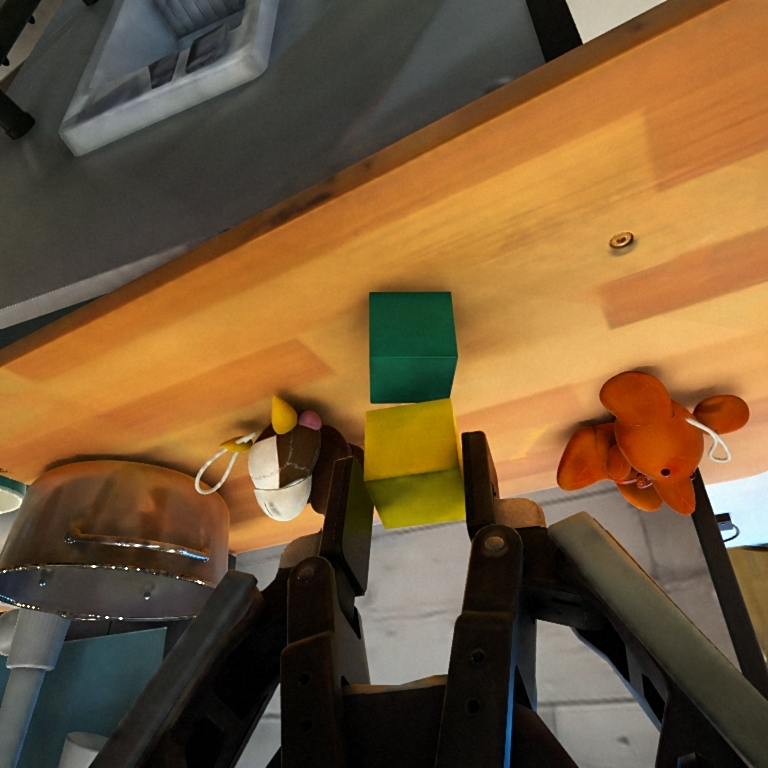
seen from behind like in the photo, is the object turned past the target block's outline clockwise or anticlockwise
anticlockwise
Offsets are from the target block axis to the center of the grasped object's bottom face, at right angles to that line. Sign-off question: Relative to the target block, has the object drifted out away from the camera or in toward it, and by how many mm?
Out away from the camera, 11.4 mm
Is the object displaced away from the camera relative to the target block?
Yes
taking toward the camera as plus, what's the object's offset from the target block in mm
-11.4 mm
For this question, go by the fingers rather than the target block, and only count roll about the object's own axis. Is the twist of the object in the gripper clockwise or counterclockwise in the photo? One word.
clockwise
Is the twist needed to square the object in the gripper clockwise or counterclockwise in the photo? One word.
counterclockwise
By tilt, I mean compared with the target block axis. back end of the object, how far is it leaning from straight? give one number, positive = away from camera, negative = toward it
-12°
